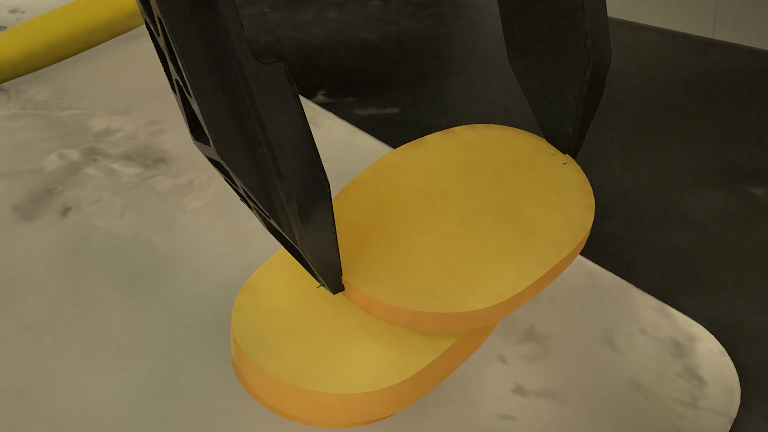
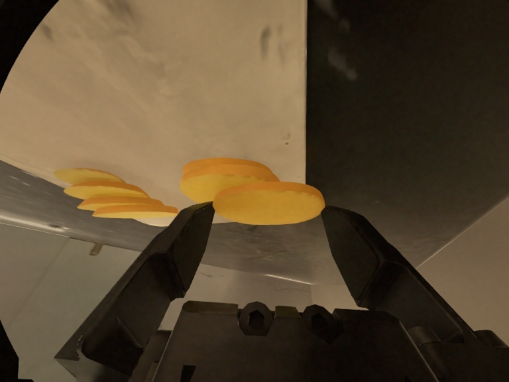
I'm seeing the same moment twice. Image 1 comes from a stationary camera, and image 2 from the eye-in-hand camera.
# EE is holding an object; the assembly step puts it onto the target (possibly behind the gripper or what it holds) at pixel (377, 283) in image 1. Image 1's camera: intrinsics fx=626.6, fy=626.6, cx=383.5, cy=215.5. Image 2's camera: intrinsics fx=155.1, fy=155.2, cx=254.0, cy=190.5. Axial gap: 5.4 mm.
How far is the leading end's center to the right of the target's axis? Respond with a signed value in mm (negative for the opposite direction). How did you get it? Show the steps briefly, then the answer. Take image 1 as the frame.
Leading end at [461, 224], target at [377, 283]
Gap along the axis ≈ 5.4 mm
Pushed straight on, it lands at [458, 238]
Its miss has a component of 76.8 px to the right
Scale that way ≈ 4.05 px/mm
Offset = 76.8 / 4.05 = 19.0 mm
Answer: 19.0
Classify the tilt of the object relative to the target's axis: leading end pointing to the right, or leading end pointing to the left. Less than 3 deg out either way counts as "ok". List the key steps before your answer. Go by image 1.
Leading end at [461, 224]
10 mm back along its center line: [466, 196]
If it were straight, that would be at [466, 196]
The difference has a component of 0.9 px to the right
At about 4.24 px/mm, that's 0.9 / 4.24 = 0.2 mm
Its rear end leans asin(0.2 / 10) = 1° that way, so its leading end points to the left
Answer: ok
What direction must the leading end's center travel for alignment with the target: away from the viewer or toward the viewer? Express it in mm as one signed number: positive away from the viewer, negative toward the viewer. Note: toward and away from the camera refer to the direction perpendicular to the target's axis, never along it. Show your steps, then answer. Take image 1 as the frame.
Image 1: leading end at [461, 224], target at [377, 283]
Image 2: leading end at [267, 203], target at [231, 195]
Let g be the gap along the axis, d the offset away from image 1's camera, and s the offset to the right in image 1
s ≈ 19.0 mm
In image 1 it looks 15.0 mm out along the axis: 0.59 g + 0.8 d - 0.09 s = 15.0
In image 2 it looks 2.2 mm out along the axis: 0.86 g - 0.44 d + 0.26 s = 2.2
Solving: g = 5.4 mm, d = 16.9 mm
Answer: -16.9
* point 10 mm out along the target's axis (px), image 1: [377, 257]
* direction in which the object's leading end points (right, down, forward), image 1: [-0.04, 0.67, 0.74]
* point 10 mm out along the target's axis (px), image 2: [230, 208]
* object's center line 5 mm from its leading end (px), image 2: [267, 210]
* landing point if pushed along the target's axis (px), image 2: [267, 197]
